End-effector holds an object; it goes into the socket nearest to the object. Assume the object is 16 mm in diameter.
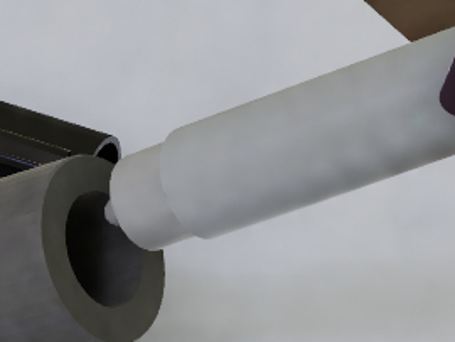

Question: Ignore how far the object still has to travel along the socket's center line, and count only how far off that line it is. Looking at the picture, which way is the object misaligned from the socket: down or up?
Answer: Up

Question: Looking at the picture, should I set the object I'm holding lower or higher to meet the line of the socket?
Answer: lower

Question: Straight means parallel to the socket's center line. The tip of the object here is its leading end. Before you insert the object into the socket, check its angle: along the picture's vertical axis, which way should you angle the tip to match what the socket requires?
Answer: Up

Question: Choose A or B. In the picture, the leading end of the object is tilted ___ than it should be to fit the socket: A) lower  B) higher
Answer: A

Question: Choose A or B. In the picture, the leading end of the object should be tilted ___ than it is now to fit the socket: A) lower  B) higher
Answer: B

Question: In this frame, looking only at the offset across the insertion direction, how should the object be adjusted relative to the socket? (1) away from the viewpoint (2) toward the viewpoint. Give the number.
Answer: 2

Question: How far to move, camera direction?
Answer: 1 mm toward the camera.
